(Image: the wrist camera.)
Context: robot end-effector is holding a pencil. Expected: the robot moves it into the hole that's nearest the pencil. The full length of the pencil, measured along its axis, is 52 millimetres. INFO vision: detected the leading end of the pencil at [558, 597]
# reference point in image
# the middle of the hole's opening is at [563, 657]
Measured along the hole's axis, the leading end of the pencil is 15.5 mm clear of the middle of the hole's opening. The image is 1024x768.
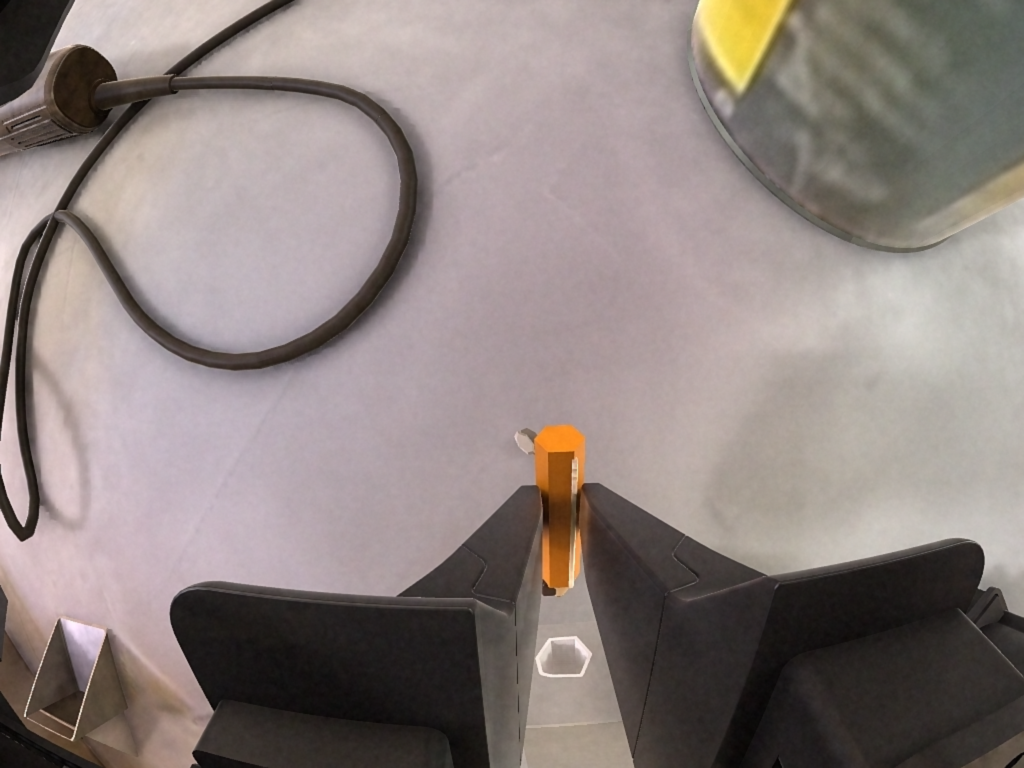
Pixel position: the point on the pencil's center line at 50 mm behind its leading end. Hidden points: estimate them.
[559, 446]
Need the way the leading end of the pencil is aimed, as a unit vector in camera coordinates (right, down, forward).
[0.05, 0.86, 0.51]
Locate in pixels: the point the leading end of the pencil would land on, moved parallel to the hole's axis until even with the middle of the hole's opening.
[561, 633]
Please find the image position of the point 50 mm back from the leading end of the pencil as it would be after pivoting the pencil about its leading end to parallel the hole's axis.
[545, 430]
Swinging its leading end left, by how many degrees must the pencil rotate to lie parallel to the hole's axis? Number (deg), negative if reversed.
-2.9
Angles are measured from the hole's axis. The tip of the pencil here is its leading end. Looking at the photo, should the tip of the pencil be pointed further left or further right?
It should be pointed further right.
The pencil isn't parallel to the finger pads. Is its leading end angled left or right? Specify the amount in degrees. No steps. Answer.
Right, 1.5 deg
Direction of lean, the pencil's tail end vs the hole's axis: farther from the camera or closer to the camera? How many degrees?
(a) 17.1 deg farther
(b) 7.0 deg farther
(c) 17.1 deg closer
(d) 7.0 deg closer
d
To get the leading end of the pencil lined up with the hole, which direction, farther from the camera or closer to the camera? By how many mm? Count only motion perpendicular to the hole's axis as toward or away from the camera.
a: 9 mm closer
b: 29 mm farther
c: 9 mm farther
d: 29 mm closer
a
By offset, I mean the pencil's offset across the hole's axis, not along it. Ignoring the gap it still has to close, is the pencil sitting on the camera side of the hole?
No
